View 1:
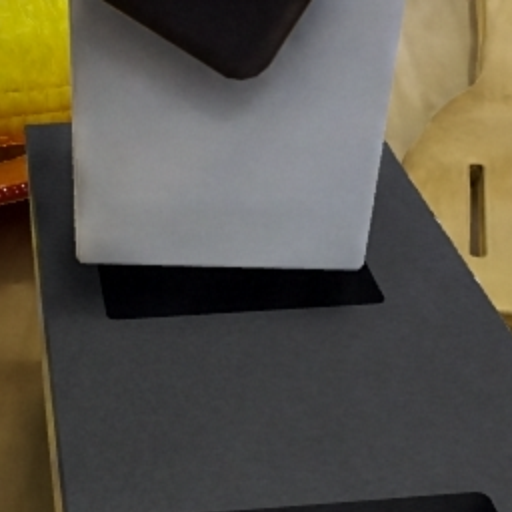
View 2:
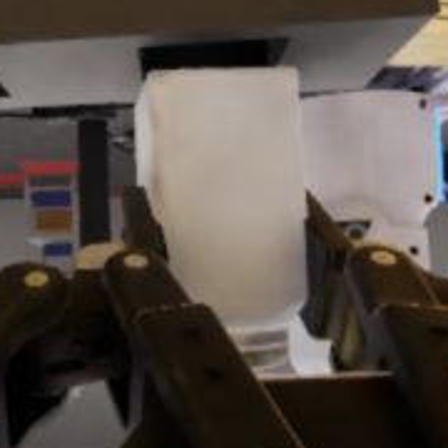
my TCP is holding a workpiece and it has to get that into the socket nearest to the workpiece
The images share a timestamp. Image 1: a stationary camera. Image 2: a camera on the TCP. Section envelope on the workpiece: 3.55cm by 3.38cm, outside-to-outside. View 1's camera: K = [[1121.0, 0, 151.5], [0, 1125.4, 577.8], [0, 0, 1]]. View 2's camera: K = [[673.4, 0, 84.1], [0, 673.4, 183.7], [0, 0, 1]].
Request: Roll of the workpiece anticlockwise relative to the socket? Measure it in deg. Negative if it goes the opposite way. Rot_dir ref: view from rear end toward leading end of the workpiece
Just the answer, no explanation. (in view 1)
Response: -8
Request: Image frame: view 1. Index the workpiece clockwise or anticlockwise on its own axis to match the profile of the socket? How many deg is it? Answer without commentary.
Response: 8 deg anticlockwise
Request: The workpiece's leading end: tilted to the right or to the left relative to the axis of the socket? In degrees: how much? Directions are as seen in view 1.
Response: 1 deg left
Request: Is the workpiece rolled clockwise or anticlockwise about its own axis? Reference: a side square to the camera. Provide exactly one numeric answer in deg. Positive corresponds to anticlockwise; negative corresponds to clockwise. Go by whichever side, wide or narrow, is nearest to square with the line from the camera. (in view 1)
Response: 3
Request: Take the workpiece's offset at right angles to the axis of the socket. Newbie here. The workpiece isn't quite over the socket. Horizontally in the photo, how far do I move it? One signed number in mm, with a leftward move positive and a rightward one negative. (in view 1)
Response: -1.5 mm
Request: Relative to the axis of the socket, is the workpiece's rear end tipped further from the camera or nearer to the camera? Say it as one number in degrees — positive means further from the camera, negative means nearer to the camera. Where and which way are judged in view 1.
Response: 0
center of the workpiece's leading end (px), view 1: (216, 207)
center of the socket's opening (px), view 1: (226, 246)
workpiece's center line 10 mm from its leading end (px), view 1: (221, 132)
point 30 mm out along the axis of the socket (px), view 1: (238, 13)
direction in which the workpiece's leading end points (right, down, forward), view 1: [-0.02, 0.72, 0.69]
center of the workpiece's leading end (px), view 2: (207, 87)
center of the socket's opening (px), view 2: (208, 66)
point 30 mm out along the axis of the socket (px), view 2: (214, 183)
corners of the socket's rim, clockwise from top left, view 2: (137, 47), (291, 36), (268, 81), (143, 89)
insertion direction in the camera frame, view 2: [-0.02, -0.99, 0.13]
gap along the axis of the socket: 6.1 mm
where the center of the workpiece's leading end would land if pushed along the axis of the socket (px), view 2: (206, 64)
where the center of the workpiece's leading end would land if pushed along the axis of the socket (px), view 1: (214, 249)
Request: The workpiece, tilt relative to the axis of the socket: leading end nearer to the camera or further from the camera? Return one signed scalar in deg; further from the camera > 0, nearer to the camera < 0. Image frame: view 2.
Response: -1
